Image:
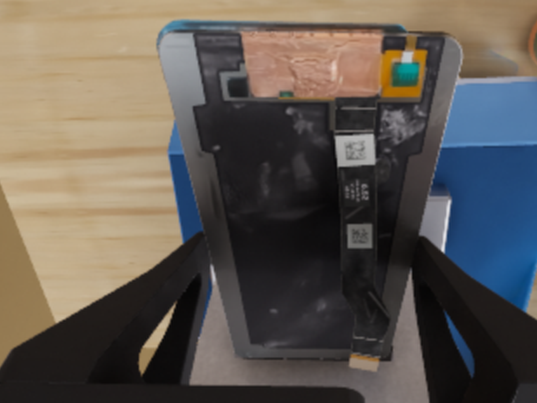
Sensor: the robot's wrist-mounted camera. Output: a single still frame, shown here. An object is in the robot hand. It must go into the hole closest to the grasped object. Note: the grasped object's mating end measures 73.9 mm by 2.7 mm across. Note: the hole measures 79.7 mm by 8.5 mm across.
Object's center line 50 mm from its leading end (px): (311, 296)
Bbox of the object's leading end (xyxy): [239, 352, 383, 359]
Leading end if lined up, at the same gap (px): (312, 347)
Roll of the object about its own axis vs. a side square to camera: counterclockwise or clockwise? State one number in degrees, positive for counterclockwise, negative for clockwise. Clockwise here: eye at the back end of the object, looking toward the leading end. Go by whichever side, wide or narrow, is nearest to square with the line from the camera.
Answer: -1
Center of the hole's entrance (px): (312, 352)
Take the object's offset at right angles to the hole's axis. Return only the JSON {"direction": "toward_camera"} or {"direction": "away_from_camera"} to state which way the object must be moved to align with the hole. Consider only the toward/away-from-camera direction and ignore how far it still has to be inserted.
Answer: {"direction": "away_from_camera"}
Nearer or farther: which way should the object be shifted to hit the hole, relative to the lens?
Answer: Farther
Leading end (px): (311, 356)
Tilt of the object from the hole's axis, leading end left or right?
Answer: Left
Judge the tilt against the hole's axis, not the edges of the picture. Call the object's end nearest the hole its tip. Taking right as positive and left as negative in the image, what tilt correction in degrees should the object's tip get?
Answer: 4°
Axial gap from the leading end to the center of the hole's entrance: 5 mm
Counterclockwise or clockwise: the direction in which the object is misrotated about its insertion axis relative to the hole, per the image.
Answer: counterclockwise
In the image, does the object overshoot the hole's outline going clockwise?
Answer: No.
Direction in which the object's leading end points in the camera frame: [-0.02, 0.71, 0.70]
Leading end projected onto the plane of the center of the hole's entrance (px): (312, 361)
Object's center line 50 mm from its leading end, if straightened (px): (302, 296)
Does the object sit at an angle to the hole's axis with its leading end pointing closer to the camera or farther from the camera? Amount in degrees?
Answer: Farther, 1°
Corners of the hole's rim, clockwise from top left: (235, 343), (393, 345), (394, 361), (232, 358)
